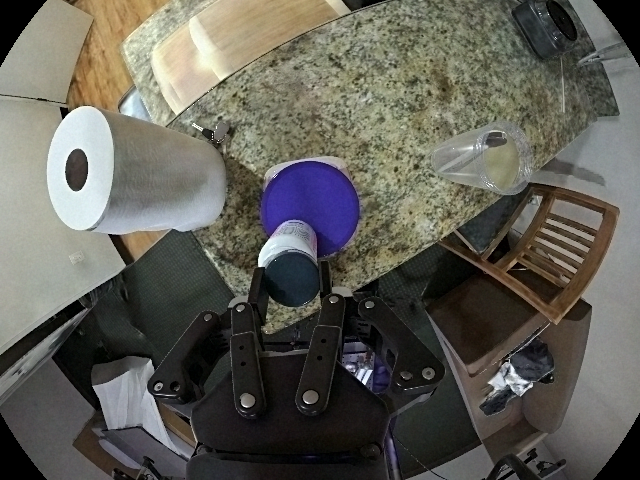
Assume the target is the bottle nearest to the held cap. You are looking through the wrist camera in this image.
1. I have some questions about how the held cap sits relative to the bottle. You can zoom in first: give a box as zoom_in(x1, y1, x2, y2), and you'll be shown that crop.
zoom_in(230, 190, 360, 320)
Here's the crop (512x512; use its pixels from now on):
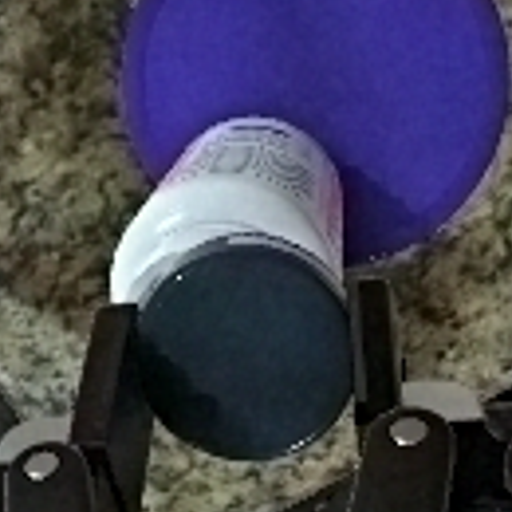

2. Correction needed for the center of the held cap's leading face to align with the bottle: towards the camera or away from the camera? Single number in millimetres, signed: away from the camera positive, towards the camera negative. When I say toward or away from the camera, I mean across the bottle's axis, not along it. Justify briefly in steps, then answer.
Leading end at [250, 335], bottle at [209, 336]
Gap along the axis ≈ 10.1 mm
Pushed straight on, it lands at [255, 315]
Its miss has a component of 32.4 px towards the camera
Scale that way ≈ 4.78 px/mm
Offset = 32.4 / 4.78 = 6.8 mm
Answer: 6.8

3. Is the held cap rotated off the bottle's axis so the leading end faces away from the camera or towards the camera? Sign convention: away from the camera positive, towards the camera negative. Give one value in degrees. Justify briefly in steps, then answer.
If it were straight, the held cap would be seen about 23° from end-on
It's seen about 20° from end-on
Its back end leans 23 - 20 = 3° towards the camera, so its leading end points away from the camera
Answer: 3

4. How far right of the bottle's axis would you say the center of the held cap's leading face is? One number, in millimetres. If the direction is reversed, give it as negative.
7.3
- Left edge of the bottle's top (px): [119, 309]
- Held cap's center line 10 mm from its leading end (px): [246, 355]
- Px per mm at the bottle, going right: 5.2
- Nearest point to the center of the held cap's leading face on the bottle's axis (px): [202, 357]
